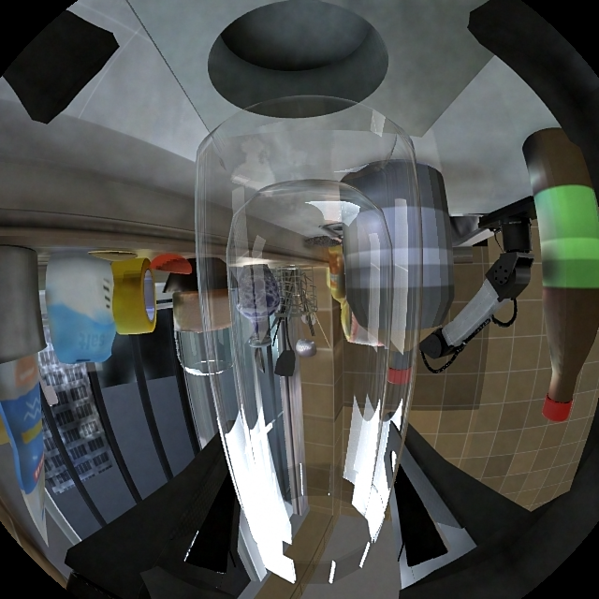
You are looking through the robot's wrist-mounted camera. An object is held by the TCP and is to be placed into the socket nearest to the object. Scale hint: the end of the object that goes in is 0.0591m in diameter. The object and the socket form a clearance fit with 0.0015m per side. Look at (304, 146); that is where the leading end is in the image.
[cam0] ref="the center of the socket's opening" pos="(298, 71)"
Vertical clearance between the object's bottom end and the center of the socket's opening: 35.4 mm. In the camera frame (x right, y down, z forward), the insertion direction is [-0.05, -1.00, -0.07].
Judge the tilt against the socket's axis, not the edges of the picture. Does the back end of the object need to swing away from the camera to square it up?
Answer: No

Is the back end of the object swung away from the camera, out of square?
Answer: Yes

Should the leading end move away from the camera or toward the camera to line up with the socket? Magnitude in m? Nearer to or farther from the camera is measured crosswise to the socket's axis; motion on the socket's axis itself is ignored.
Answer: Away, 0.0027 m

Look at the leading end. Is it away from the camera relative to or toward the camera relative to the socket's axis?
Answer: Toward

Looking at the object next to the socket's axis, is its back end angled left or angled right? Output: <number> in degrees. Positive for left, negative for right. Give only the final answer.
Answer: +1
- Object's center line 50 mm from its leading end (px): (311, 322)
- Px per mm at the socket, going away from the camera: 1.9
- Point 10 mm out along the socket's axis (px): (300, 89)
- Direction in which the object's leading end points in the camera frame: [-0.04, -0.99, -0.16]
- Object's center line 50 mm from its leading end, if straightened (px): (315, 325)
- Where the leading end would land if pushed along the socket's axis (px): (298, 65)
